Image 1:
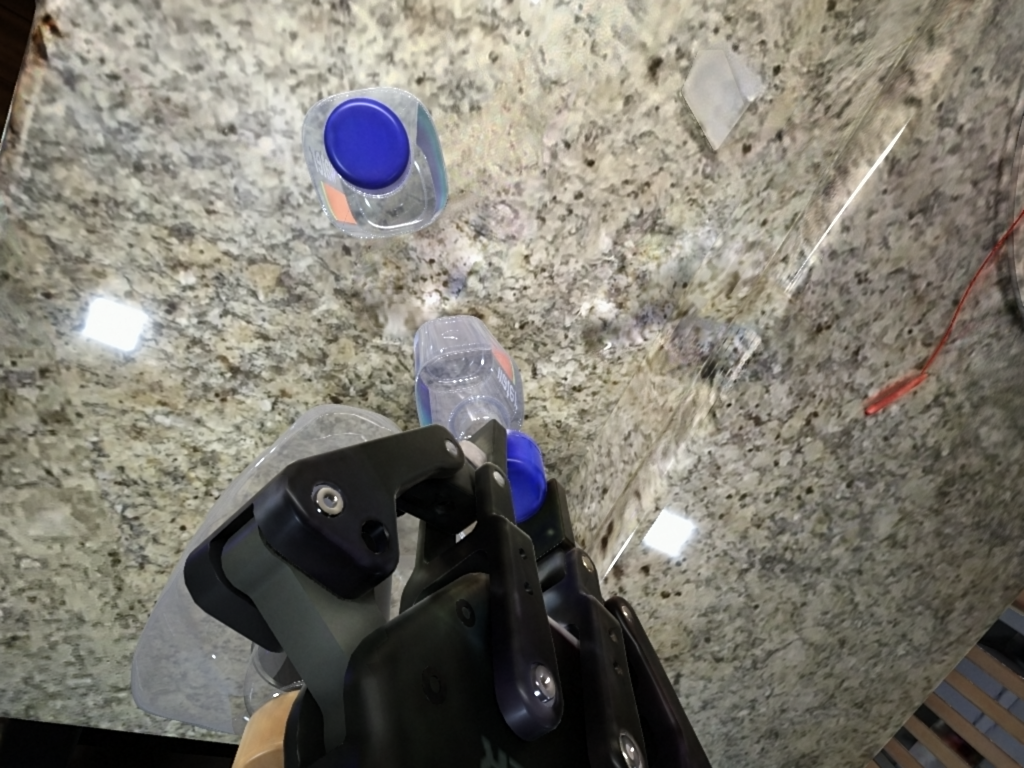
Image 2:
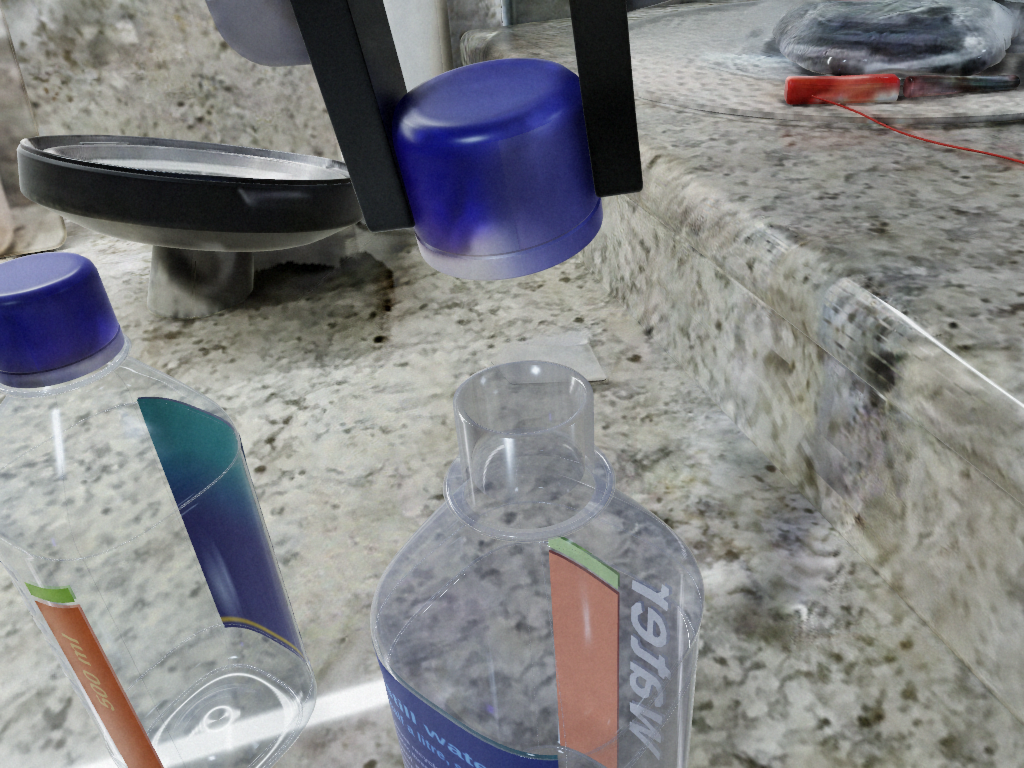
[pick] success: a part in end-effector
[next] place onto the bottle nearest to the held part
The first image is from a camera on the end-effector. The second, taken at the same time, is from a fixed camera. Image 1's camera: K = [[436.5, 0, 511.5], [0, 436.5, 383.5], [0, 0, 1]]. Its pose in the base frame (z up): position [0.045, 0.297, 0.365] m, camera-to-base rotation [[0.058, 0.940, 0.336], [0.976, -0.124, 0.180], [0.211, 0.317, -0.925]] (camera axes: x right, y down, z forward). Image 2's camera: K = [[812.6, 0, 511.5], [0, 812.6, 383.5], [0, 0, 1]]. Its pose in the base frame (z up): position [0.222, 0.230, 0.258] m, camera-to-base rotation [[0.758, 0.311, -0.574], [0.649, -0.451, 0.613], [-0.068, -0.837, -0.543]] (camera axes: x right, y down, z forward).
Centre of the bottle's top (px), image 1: x=485, y=441
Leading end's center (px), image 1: x=505, y=462
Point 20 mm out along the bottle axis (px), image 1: x=492, y=461
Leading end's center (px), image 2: x=510, y=228
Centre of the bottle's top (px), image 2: x=522, y=396
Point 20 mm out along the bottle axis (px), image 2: x=515, y=296
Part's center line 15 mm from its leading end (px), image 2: x=493, y=143
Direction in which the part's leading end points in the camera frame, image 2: [0.18, 0.74, 0.64]
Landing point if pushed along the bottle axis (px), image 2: x=521, y=379
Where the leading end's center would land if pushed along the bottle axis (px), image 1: x=493, y=432
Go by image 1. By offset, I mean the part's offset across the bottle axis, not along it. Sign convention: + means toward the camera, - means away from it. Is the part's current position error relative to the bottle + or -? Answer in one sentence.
The error is +.
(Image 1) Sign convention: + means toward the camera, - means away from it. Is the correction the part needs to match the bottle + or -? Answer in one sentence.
The correction is -.
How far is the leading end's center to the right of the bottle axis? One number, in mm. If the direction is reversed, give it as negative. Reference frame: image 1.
5.1
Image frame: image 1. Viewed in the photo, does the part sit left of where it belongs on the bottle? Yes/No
No
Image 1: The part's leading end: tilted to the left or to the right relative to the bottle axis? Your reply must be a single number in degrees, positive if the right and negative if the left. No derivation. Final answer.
10
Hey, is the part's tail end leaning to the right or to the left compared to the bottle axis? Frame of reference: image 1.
Left
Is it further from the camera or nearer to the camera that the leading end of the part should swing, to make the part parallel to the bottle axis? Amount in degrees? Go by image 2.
8° nearer
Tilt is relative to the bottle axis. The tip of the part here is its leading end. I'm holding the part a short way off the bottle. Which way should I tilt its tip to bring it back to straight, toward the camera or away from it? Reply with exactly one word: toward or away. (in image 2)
toward
